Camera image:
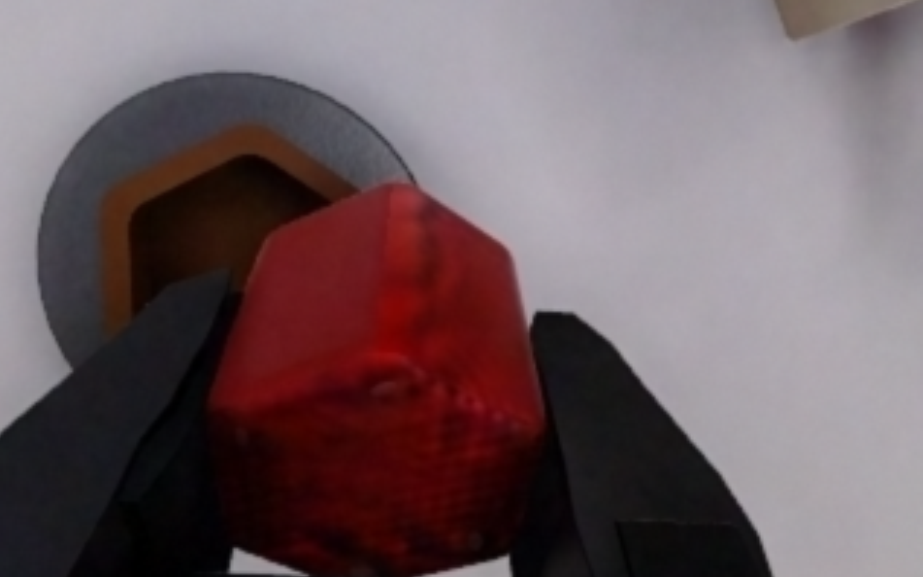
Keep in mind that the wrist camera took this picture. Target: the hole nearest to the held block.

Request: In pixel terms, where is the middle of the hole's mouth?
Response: [248, 279]
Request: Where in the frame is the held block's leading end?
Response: [388, 299]
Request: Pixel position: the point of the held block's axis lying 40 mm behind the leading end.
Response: [370, 490]
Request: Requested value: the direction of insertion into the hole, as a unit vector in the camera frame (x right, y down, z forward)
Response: [-0.16, -0.21, 0.96]
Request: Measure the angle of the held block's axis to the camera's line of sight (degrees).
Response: 34°
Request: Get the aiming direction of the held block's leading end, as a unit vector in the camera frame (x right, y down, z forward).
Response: [-0.01, -0.62, 0.79]
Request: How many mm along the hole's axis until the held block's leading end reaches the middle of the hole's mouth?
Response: Unclear from nearly end-on: roughly 10 to 23 mm. A look from the side would help.
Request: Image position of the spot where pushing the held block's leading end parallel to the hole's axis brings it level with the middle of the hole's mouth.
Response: [382, 286]
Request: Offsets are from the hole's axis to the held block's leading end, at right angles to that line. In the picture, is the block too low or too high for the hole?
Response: It's too low in the picture.
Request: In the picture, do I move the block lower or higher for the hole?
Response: Move it higher in the picture.
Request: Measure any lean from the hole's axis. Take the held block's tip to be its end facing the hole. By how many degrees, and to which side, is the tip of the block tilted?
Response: 7° to the right
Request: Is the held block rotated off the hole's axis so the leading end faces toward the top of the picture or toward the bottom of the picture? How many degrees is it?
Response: up, 26°
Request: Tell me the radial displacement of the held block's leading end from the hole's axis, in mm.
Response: 24.8 mm
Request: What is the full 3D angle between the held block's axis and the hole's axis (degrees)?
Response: 27°
